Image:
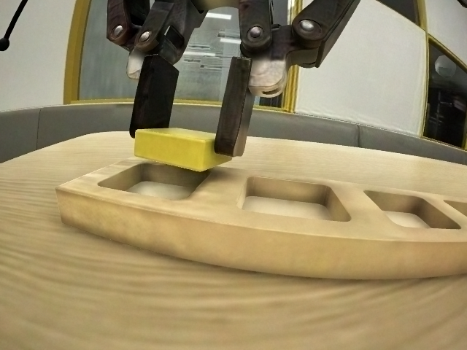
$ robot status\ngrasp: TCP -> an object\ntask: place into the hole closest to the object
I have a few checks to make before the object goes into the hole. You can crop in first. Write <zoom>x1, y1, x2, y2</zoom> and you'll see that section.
<zoom>0, 10, 290, 300</zoom>
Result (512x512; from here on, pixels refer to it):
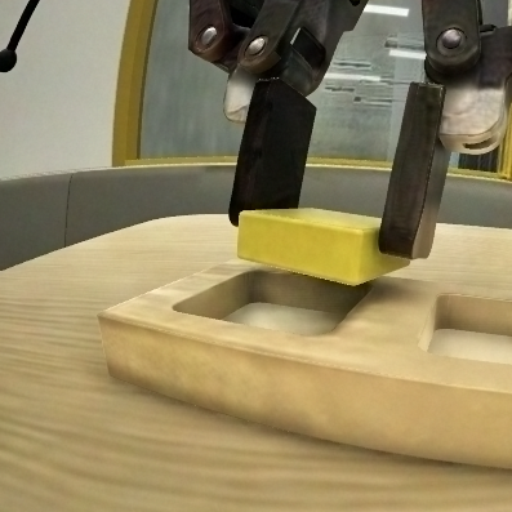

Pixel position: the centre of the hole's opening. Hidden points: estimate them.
(278, 295)

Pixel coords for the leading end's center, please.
(326, 262)

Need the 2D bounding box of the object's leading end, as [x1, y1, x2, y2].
[234, 246, 411, 287]

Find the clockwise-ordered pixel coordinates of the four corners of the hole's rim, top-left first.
(163, 308), (252, 268), (377, 284), (323, 338)

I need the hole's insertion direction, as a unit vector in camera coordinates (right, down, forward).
[-0.08, 0.96, 0.28]

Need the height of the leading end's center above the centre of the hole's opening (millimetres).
5 mm

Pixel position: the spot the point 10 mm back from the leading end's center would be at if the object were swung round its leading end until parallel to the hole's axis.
(328, 220)

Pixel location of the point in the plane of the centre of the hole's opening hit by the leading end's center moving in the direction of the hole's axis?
(326, 284)

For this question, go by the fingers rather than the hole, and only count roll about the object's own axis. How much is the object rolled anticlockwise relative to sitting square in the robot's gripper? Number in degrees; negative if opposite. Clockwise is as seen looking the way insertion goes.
-5.9

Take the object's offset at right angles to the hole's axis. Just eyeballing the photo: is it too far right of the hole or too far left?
It's too far right.

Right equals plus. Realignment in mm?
-11 mm

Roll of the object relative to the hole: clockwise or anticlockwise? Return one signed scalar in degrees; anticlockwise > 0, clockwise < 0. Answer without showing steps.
-11.2

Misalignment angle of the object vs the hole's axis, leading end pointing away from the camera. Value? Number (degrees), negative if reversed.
-0.9

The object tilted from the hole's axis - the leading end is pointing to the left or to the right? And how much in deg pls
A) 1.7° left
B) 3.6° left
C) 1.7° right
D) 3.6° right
B

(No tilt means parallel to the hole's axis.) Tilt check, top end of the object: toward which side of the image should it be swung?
Left

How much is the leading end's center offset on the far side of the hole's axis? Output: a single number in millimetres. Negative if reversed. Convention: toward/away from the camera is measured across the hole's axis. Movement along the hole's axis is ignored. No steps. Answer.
8

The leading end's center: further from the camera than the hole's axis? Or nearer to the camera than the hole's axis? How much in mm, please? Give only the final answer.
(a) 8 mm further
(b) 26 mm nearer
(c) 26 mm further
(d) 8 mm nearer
a

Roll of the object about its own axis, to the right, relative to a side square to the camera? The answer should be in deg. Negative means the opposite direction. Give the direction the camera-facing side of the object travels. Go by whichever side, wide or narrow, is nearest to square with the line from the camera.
-31.3
